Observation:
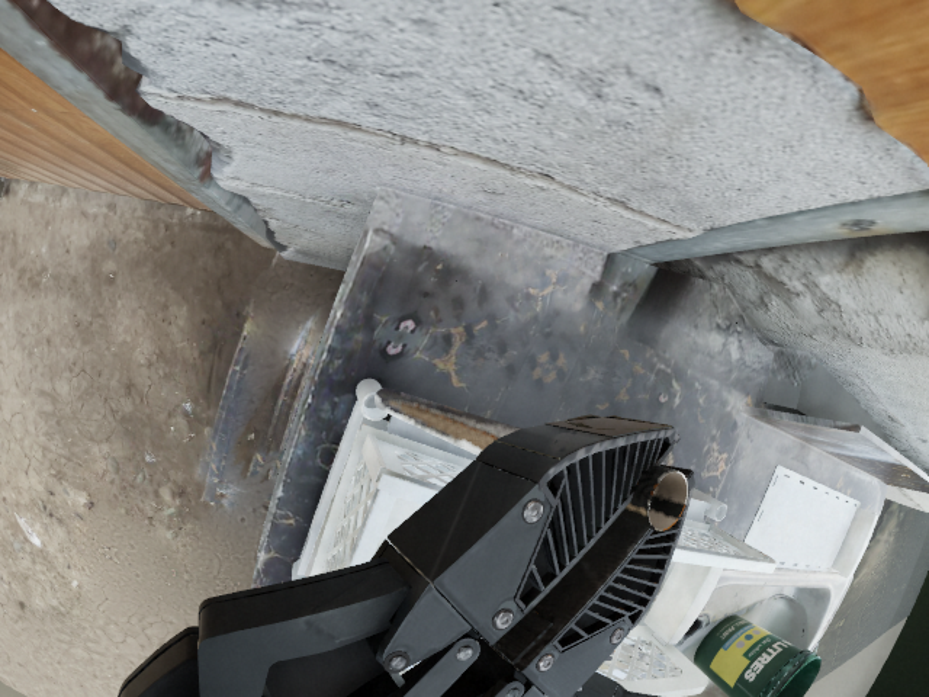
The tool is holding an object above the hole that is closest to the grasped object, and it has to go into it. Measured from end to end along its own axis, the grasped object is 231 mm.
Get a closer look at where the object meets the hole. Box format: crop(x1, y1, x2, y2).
crop(330, 320, 480, 470)
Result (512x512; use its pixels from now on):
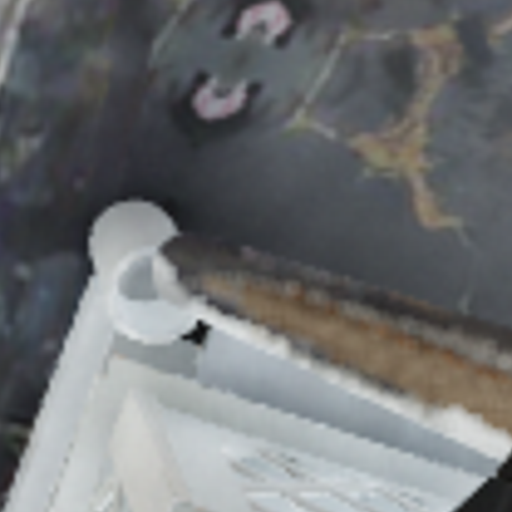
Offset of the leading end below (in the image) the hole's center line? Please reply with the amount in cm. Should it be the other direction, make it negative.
-0.55
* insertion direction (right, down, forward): [-0.28, -0.11, 0.95]
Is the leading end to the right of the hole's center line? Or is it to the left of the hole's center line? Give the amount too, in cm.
0.66 cm right
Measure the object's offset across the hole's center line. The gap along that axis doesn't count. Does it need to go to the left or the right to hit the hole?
left
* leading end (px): (190,270)
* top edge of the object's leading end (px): (187,231)
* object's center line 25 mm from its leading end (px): (229,286)
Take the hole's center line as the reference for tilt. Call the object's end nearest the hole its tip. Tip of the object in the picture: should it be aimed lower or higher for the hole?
higher
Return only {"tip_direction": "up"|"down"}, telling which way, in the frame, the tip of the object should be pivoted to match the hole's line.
{"tip_direction": "up"}
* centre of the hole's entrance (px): (156,295)
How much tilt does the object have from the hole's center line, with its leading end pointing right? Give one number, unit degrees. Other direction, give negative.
-10.0
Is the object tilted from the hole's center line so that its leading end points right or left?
left
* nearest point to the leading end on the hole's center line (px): (157,299)
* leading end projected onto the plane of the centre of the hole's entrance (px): (188,266)
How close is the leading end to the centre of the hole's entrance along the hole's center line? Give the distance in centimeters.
Hard to tell when looking along the axis: about 0.00 to 1.50 cm. A side view would settle it.
